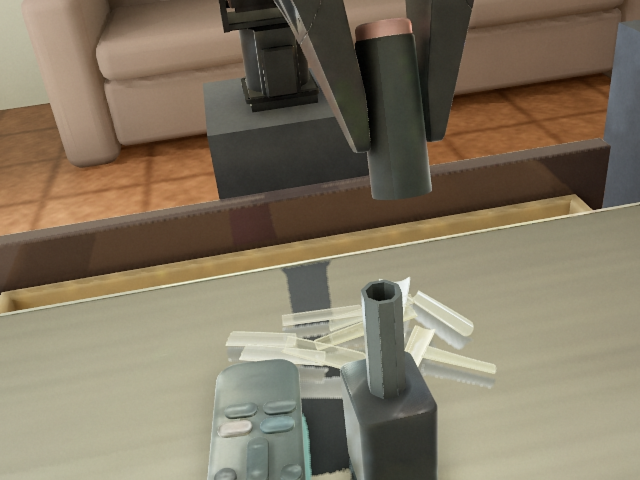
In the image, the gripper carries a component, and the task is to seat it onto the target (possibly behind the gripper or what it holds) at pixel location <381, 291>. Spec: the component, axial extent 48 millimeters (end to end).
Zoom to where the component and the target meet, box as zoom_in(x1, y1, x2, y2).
zoom_in(240, 0, 630, 390)
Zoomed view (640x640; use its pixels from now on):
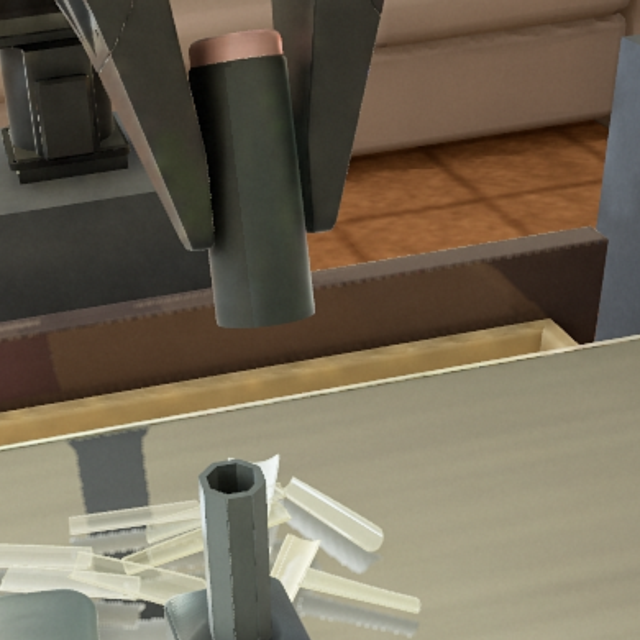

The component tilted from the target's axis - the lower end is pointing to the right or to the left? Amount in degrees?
right, 4.1°

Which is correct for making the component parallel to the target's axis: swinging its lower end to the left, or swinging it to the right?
left

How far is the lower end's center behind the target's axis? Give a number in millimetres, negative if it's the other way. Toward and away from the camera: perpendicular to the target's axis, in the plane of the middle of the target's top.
1.5

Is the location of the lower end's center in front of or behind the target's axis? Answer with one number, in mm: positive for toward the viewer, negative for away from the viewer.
-1.5

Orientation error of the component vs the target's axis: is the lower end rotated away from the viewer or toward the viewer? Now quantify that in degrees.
toward, 17.8°

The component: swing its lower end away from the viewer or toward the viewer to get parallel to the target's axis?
away
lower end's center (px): (265, 317)
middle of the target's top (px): (232, 478)
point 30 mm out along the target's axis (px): (224, 339)
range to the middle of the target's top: 21.4 cm
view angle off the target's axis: 53.8°
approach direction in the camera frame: [0.09, 0.85, 0.52]
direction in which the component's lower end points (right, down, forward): [0.14, 0.96, 0.23]

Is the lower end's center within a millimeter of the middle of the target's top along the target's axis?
no
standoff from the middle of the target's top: 33.2 mm
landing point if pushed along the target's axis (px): (271, 472)
